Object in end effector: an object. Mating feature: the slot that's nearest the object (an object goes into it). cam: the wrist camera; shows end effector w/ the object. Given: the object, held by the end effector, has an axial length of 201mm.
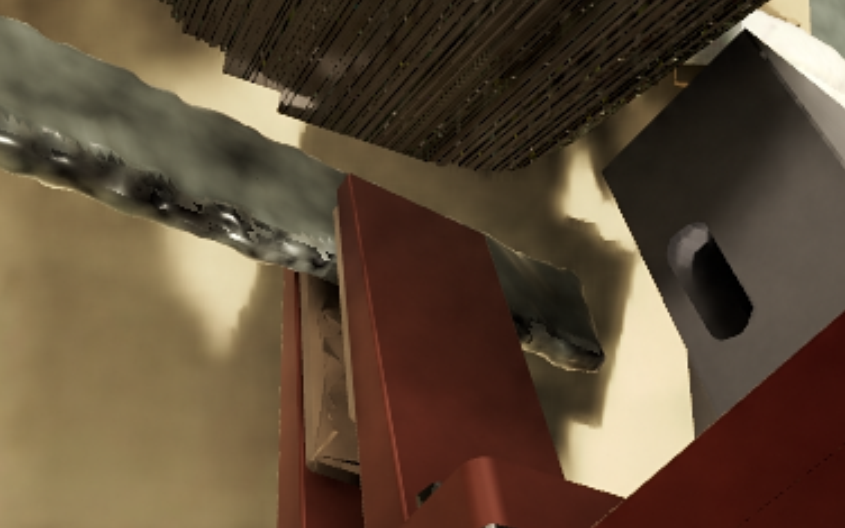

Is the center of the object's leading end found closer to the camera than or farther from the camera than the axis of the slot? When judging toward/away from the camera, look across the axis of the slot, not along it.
farther
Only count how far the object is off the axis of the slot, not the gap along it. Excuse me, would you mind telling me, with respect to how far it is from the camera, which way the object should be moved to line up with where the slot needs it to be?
Nearer the camera
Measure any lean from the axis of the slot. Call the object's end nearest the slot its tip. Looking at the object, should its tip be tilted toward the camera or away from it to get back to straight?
away
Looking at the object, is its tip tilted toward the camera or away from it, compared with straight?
toward
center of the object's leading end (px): [586, 326]
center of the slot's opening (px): [707, 280]
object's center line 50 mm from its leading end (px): [329, 220]
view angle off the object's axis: 53.1 degrees
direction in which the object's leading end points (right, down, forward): [0.78, 0.33, 0.53]
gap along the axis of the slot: 5 mm
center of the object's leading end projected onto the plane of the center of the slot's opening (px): [605, 333]
